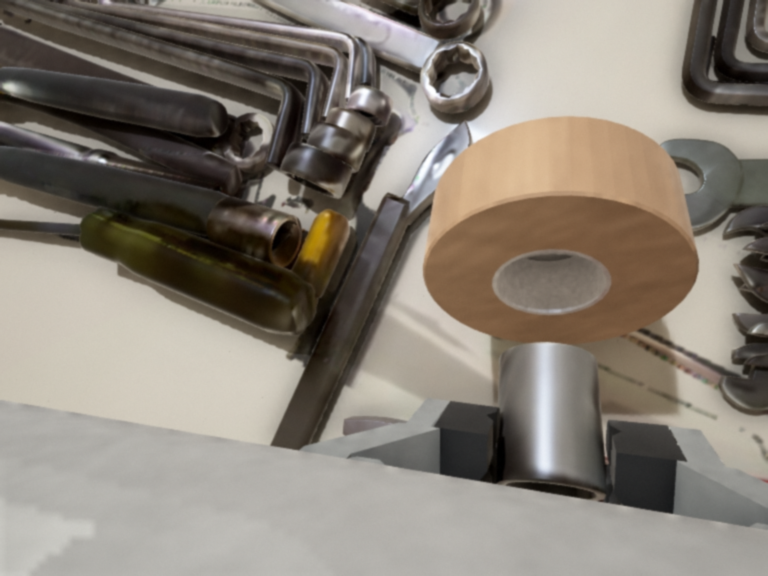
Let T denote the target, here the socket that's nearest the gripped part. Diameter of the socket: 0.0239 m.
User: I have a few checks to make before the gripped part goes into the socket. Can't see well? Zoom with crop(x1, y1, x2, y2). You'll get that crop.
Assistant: crop(348, 150, 768, 570)
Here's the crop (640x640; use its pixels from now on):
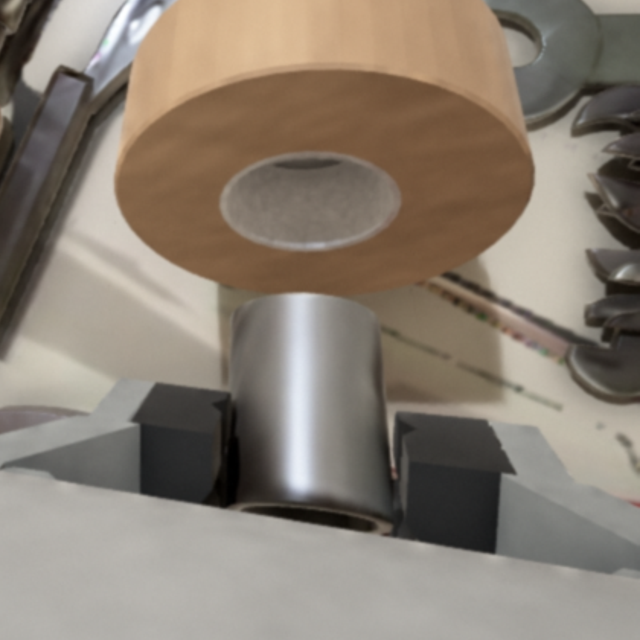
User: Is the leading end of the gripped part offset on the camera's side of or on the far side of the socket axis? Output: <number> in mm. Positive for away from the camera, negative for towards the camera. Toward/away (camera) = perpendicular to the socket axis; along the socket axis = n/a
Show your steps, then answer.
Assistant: Leading end at [302, 320], socket at [306, 206]
Gap along the axis ≈ 17.0 mm
Pushed straight in, it lands at [301, 220]
Its miss has a component of 14.3 px away from the camera
Scale that way ≈ 3.72 px/mm
Offset = 14.3 / 3.72 = 3.8 mm
So: +3.8
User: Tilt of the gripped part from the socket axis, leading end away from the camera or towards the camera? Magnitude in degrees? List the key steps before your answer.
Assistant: If it were straight, the gripped part would be seen about 63° from end-on
It's seen about 69° from end-on
Its back end leans 69 - 63 = 6° away from the camera, so its leading end points towards the camera
So: Towards, 6°
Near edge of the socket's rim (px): [306, 155]
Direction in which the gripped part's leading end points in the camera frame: [0.13, -0.87, 0.47]
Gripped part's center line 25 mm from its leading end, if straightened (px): [304, 503]
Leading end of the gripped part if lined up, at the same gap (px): [308, 307]
